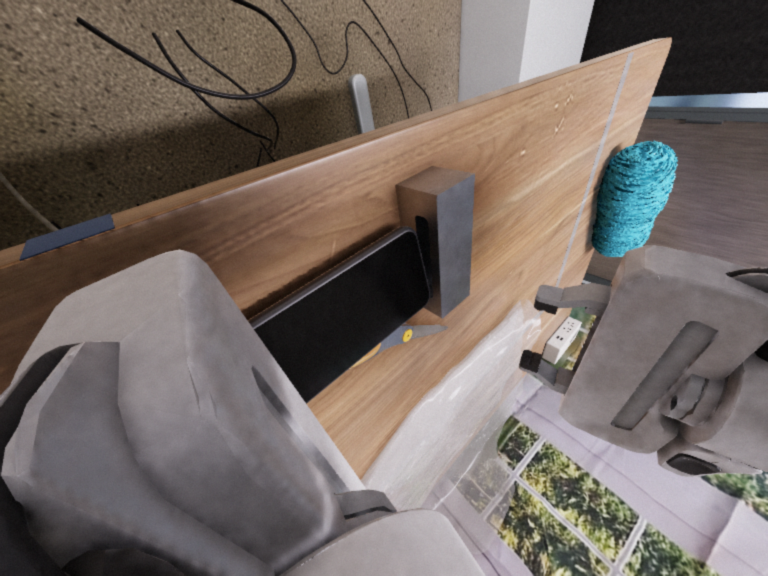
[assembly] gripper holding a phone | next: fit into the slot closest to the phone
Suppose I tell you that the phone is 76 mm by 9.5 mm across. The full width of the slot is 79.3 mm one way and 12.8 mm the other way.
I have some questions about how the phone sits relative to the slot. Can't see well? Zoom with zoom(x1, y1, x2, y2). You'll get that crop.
zoom(200, 220, 460, 480)
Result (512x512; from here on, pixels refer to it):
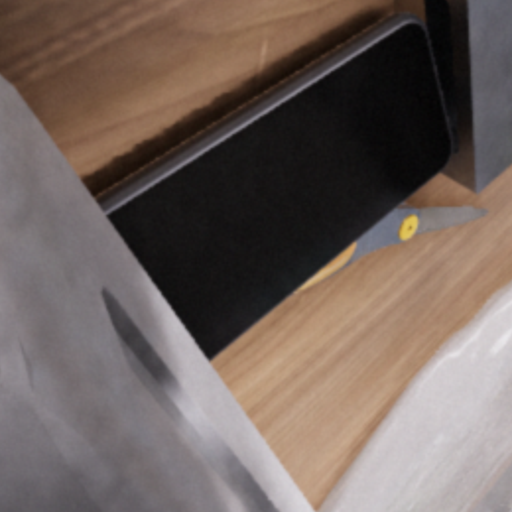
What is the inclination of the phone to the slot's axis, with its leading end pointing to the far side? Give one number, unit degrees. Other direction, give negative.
-0.9
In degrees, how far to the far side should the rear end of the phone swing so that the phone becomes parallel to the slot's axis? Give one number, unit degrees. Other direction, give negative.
-0.9
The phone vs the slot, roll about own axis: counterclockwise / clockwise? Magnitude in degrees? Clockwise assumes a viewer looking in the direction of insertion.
9.0° counterclockwise
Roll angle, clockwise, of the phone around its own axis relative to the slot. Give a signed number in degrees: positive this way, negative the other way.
-9.0
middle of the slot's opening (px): x=442, y=80
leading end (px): x=436, y=85
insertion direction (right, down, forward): [0.73, -0.52, 0.44]
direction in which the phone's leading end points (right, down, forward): [0.74, -0.53, 0.42]
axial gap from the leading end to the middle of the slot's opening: 2 mm
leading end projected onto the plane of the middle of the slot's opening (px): x=439, y=83
